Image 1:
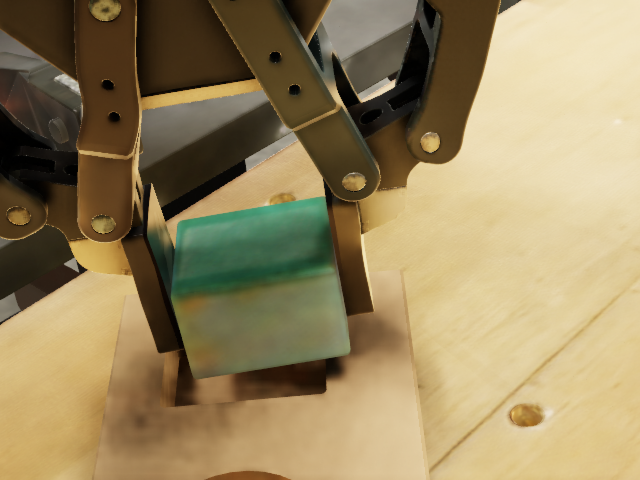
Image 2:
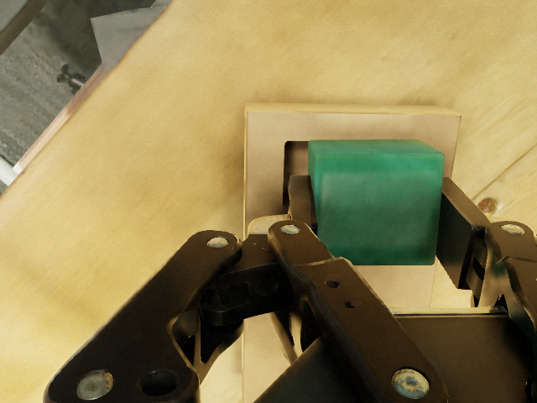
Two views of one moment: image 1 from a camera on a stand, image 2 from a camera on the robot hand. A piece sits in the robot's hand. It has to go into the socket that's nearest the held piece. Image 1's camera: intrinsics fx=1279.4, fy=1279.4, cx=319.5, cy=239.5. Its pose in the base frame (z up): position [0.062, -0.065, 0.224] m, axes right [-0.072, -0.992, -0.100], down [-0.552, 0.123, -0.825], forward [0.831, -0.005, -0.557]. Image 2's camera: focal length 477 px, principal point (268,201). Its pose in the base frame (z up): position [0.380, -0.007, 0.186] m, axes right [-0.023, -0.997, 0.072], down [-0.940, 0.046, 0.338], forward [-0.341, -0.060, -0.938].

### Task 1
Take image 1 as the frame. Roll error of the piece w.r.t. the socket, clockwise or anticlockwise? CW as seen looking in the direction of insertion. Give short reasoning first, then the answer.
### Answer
Across its leading end, its midline runs from (195,339) to (347,314)
Matched to the socket, that would run from (195,338) to (347,315)
So it's rolled about 2° anticlockwise
=> Anticlockwise

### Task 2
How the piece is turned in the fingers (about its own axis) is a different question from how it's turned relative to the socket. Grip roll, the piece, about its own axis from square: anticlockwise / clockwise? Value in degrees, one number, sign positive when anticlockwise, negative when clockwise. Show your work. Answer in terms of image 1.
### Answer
Across its leading end, its midline runs from (195,339) to (347,314)
Square in the fingers, that would run from (195,339) to (347,314)
So it's rolled about 0°
=> 0

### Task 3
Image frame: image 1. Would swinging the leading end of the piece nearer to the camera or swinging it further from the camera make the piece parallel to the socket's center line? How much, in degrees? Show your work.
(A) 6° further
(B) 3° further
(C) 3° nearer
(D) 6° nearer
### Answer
If it were straight, the piece would be seen about 53° from end-on
It's seen about 56° from end-on
Its back end leans 56 - 53 = 3° further from the camera, so its leading end points nearer to the camera
=> B

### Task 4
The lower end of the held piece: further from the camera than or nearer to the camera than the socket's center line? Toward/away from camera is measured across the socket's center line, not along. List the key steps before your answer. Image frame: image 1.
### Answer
Image 1: leading end at (271,327), socket at (244,350)
Image 2: leading end at (361,189), socket at (337,193)
Let g be the gap along the axis, d the offset away from image 1's camera, and s the offset to the right in image 1
s ≈ 7.7 mm
In image 1 it looks 4.8 mm out along the axis: 0.79 g + 0.62 d - 0.01 s = 4.8
In image 2 it looks 3.5 mm out along the axis: 0.38 g - 0.81 d + 0.44 s = 3.5
Solving: g = 4.6 mm, d = 2.0 mm
=> Further

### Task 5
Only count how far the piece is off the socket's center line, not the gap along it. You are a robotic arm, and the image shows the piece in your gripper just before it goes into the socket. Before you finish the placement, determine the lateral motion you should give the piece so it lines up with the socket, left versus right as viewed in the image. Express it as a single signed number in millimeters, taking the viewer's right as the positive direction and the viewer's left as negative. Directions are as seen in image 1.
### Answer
-7.7 mm

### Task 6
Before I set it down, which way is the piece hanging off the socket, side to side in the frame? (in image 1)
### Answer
Right
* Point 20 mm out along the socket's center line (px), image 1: (233,288)
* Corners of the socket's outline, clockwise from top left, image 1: (170,312), (323,298), (326,393), (158,408)
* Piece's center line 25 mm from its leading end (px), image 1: (252,245)
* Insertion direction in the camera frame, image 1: [0.10, 0.82, 0.56]
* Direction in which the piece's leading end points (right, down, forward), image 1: [0.17, 0.85, 0.50]
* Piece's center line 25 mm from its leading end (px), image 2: (376,210)
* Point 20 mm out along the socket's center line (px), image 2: (350,212)
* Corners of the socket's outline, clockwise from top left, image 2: (284,140), (398,142), (386,240), (280,241)
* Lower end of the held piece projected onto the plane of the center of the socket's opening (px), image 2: (358,185)
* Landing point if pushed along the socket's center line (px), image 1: (273,341)
